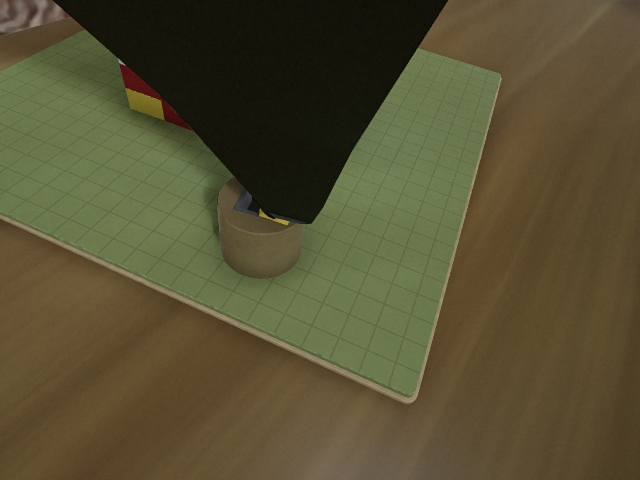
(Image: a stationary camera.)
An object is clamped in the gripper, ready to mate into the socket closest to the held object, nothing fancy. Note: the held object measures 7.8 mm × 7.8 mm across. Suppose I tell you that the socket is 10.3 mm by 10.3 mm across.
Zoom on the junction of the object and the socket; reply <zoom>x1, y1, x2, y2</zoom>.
<zoom>220, 150, 350, 280</zoom>
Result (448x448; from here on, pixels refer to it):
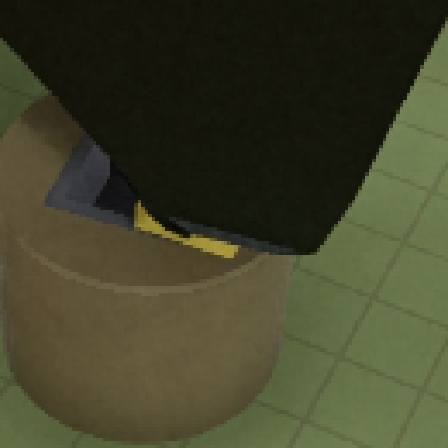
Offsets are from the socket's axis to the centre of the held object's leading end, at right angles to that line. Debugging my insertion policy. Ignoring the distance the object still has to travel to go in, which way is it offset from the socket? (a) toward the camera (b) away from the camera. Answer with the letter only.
a
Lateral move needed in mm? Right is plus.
-4.4 mm
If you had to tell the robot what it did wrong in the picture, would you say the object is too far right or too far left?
I'd say it's too far right.
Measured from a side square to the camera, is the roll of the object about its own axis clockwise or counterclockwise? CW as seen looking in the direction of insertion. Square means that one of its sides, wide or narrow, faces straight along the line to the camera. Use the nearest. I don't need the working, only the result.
clockwise
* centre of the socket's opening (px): (148, 172)
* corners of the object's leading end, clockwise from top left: (175, 163), (267, 192), (232, 259), (135, 227)
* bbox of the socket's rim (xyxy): [63, 115, 229, 233]
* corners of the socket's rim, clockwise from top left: (110, 115), (229, 147), (188, 233), (63, 198)
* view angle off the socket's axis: 45°
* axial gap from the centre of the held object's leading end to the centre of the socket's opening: 2.2 mm
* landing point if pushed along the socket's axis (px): (201, 229)
